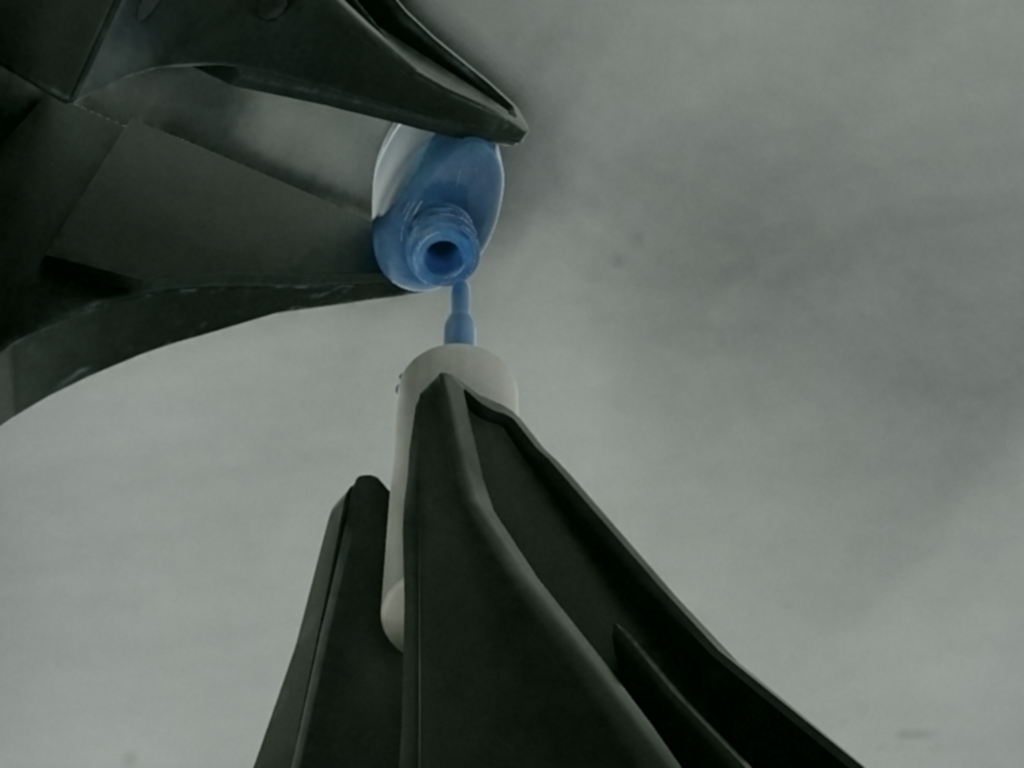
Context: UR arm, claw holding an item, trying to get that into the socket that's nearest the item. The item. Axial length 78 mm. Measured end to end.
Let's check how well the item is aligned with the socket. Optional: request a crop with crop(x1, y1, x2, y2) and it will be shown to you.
crop(370, 200, 550, 380)
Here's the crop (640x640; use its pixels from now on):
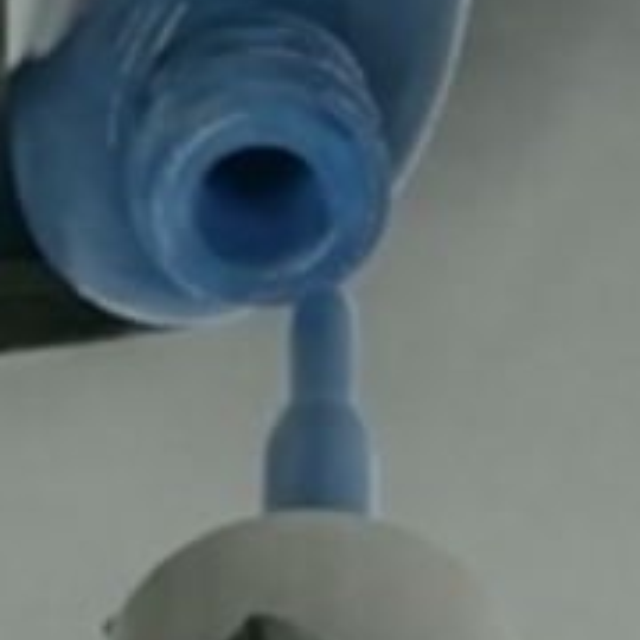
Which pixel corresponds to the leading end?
(324, 294)
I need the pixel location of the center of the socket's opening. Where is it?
(261, 208)
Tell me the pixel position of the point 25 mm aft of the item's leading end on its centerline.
(316, 569)
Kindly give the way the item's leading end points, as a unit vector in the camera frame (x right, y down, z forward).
[-0.03, -0.53, 0.85]
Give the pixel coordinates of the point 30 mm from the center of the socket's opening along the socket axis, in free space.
(290, 517)
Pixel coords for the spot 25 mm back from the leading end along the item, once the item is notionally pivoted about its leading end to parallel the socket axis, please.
(356, 563)
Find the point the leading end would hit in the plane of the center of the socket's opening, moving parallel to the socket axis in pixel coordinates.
(317, 240)
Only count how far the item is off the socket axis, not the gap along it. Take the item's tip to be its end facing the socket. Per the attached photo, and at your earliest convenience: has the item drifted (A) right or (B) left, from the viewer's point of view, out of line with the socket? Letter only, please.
A
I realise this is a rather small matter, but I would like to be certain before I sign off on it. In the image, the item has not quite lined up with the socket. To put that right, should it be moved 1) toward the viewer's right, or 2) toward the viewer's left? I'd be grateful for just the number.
2
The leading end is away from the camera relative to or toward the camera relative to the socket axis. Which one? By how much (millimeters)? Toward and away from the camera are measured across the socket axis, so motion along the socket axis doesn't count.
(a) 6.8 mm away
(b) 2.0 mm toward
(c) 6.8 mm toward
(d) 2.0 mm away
d
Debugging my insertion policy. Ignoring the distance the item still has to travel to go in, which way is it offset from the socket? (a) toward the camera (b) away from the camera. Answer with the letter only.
b
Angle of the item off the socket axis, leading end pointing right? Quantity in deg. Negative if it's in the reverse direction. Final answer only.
3.8
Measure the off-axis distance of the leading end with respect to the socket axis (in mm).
3.2 mm
